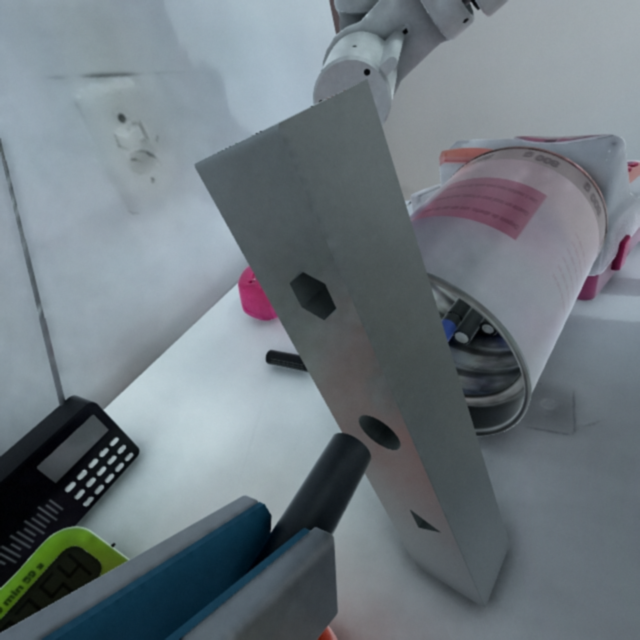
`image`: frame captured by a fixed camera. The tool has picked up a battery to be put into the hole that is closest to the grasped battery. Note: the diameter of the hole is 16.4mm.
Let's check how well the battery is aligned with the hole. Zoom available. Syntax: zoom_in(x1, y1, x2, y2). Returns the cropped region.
zoom_in(230, 330, 470, 570)
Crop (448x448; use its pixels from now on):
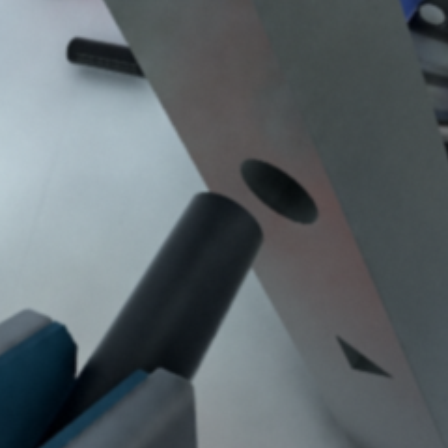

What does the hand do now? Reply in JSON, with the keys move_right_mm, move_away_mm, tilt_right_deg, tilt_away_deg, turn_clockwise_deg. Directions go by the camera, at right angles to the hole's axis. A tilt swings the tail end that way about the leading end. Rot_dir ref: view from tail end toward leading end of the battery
{"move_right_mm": 4.4, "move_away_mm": 4.3, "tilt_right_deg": -5, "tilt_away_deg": 8, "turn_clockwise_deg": 0}
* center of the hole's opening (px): (278, 191)
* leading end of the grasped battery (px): (230, 213)
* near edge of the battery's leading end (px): (241, 196)
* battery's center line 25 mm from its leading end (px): (154, 345)
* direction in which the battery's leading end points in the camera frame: [0.51, -0.57, 0.65]
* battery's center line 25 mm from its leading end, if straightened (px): (139, 339)
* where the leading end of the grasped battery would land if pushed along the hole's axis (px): (263, 168)
